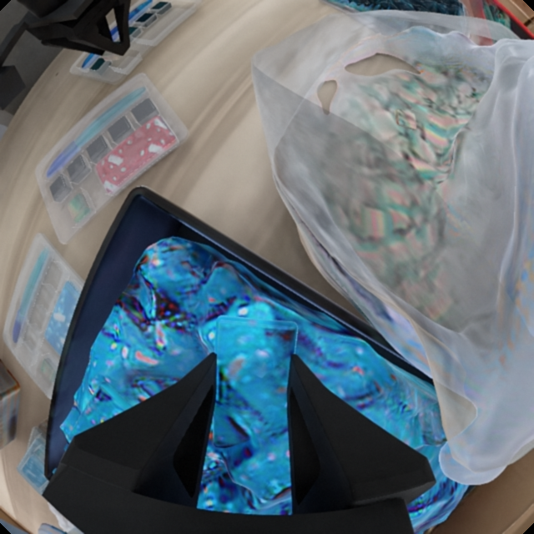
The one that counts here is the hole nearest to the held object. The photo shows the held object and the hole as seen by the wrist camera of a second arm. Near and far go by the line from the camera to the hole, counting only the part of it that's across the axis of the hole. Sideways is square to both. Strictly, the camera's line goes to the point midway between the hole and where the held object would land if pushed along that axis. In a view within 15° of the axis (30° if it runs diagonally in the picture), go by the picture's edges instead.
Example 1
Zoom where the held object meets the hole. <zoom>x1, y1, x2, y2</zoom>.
<zoom>70, 20, 170, 120</zoom>
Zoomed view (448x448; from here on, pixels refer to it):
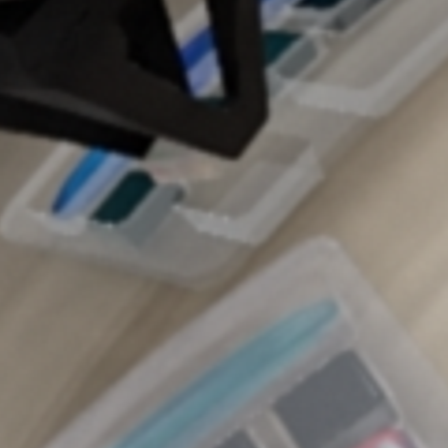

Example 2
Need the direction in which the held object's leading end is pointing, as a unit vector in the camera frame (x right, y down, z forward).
[-0.03, -0.03, 1.00]

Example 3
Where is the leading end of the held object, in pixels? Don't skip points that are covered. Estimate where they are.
[207, 155]

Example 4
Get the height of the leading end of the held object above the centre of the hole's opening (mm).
10.7 mm

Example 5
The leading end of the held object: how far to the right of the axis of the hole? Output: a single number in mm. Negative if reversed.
-4.0

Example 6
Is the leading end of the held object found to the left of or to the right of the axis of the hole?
left

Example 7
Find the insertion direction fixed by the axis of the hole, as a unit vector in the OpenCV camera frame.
[-0.02, -0.02, 1.00]

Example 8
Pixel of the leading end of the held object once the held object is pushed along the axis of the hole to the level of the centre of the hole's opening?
[225, 181]

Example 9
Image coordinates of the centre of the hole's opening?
[239, 171]

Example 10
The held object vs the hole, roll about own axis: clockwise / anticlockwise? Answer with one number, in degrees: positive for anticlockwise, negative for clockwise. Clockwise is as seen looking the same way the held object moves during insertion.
15

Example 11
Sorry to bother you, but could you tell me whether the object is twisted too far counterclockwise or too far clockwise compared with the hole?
Counterclockwise

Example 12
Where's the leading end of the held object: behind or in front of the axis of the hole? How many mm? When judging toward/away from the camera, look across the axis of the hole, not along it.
in front, 0.4 mm

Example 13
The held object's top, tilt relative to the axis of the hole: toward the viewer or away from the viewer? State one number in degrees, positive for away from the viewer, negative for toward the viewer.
0
